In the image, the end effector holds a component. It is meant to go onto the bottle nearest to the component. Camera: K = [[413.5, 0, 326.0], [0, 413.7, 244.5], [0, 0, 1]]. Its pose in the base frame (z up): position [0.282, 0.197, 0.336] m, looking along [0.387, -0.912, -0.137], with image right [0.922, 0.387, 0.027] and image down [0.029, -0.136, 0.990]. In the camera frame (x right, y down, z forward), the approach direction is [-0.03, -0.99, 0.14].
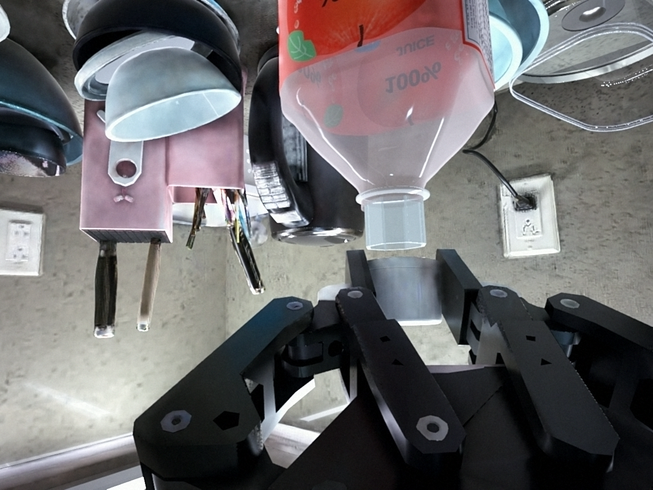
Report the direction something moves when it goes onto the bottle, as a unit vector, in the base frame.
[0.00, 0.00, -1.00]
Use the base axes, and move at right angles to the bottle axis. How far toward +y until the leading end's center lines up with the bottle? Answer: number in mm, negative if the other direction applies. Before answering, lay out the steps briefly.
Move to the right ≈ -0.7 mm, along [0.84, 0.54, 0.00]
Move further from the camera ≈ 12.7 mm, along [0.54, -0.84, 0.00]
y: -0.7 × 0.54 + 12.7 × -0.84 = -11.0 mm
Final answer: -11.0
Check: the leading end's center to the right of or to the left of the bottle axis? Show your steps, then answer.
Leading end at [398, 264], bottle at [395, 246]
Gap along the axis ≈ 8.8 mm
Pushed straight on, it lands at [397, 242]
Its miss has a component of 1.6 px to the right
Scale that way ≈ 2.4 px/mm
Offset = 1.6 / 2.4 = 0.7 mm
Final answer: right
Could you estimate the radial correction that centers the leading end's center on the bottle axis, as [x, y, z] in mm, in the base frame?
[6.3, -11.0, 0.0]
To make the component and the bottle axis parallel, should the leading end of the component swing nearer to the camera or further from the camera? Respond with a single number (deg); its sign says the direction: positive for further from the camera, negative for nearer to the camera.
-6
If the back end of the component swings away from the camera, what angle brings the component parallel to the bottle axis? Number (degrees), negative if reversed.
6
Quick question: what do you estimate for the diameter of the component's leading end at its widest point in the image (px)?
81 px
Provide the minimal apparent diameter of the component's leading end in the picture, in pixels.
15 px
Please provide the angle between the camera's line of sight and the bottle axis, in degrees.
83°
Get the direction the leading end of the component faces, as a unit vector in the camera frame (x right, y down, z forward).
[0.00, -0.97, 0.23]
